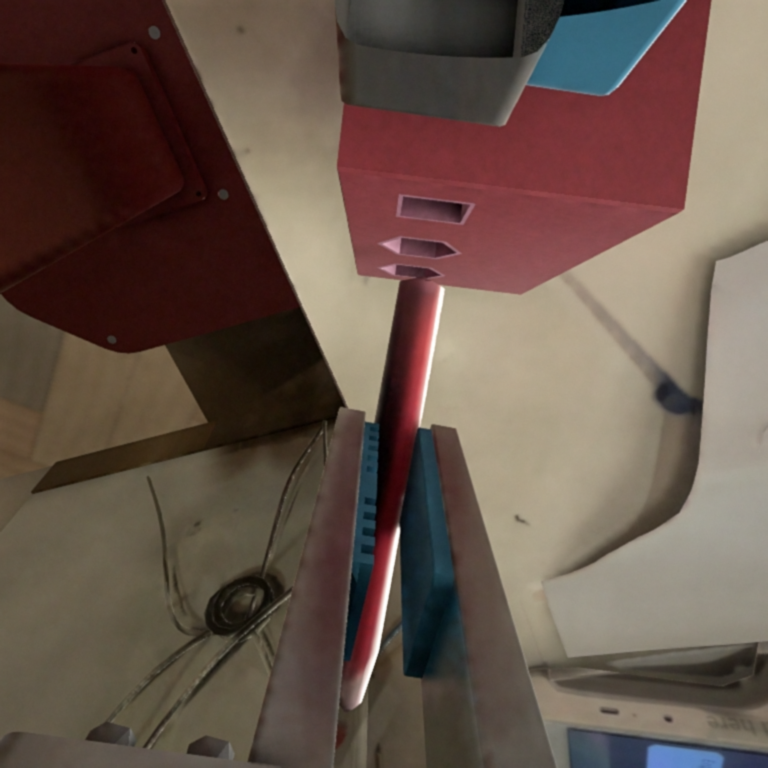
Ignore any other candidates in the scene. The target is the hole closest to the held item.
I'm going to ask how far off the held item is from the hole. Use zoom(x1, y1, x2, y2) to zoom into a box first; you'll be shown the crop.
zoom(290, 180, 570, 460)
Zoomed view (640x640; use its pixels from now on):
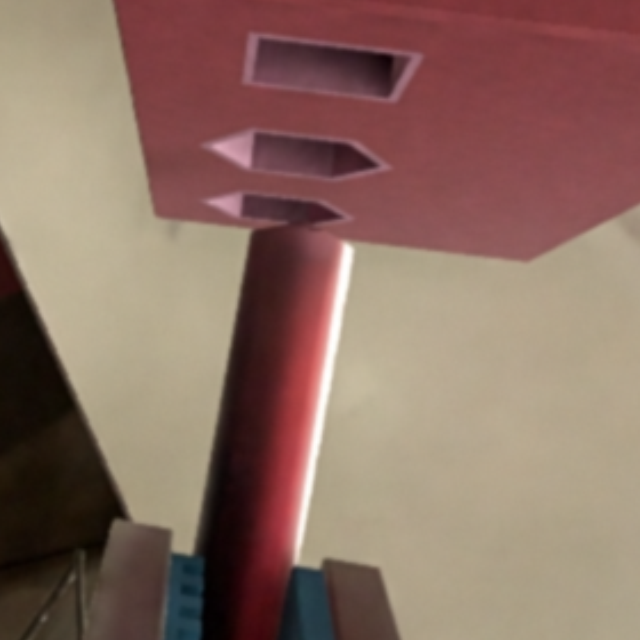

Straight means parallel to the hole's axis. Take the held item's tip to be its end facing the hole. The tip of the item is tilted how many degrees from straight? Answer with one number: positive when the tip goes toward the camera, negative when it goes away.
-3°

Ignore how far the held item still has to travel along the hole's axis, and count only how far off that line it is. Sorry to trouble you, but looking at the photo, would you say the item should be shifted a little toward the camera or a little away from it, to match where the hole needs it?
toward

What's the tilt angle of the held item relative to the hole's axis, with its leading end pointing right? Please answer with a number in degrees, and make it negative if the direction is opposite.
3

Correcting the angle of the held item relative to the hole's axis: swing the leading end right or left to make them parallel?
left

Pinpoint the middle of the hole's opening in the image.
(296, 156)

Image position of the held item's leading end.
(305, 220)

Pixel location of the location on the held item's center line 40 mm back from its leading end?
(235, 615)

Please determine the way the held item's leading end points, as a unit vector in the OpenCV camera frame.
[0.18, -0.98, 0.02]

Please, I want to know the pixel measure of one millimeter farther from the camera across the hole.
2.5

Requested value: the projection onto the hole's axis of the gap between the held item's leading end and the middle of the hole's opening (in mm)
4.8 mm

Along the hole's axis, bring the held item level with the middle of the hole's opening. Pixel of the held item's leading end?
(310, 172)
